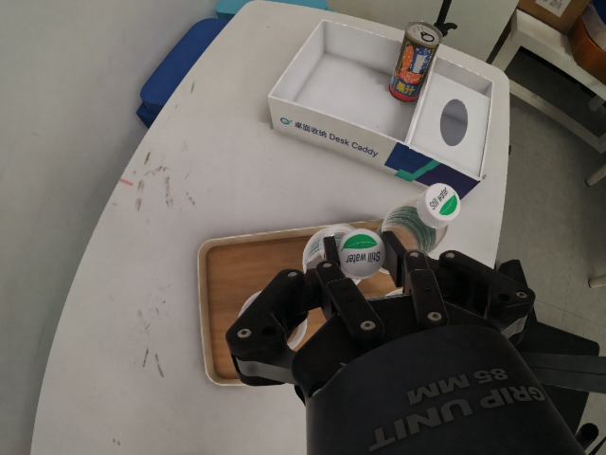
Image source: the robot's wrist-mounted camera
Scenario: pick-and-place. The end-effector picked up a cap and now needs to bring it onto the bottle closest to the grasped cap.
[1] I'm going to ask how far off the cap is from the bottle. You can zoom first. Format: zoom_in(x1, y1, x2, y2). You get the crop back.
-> zoom_in(290, 210, 410, 330)
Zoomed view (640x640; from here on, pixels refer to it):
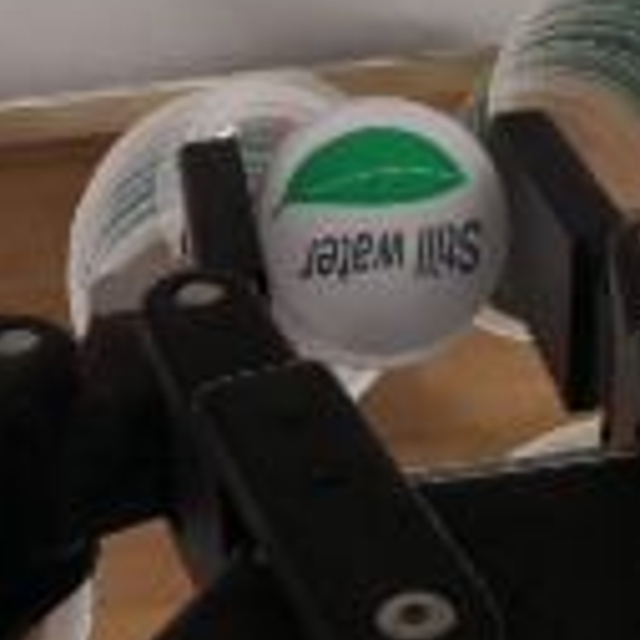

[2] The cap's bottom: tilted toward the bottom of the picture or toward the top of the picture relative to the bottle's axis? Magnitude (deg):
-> 2 deg up

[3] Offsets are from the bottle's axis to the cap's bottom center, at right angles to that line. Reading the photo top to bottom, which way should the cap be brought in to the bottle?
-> Toward the top

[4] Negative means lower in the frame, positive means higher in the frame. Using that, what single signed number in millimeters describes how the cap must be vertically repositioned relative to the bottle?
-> +11.7 mm
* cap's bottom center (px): (368, 243)
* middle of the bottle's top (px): (280, 161)
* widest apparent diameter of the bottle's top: 194 px
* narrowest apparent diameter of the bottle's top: 187 px
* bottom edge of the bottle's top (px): (283, 258)
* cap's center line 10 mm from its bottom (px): (377, 230)
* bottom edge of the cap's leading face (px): (372, 371)
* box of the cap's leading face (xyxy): [241, 119, 493, 371]
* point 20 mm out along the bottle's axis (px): (295, 119)
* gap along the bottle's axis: 0.0029 m
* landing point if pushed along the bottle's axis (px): (365, 248)
